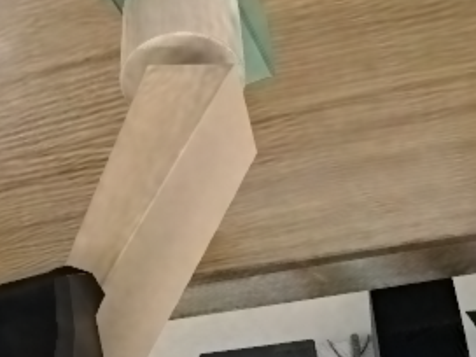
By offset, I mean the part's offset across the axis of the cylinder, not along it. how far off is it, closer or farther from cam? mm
farther, 1 mm
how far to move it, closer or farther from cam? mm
closer, 1 mm
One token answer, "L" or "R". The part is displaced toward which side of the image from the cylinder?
R
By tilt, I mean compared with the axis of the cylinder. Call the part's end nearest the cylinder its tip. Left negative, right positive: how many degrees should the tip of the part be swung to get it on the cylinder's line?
-20°
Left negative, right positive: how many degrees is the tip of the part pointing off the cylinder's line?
20°
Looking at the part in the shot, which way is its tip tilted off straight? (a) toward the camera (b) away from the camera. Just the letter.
a
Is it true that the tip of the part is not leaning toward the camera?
No
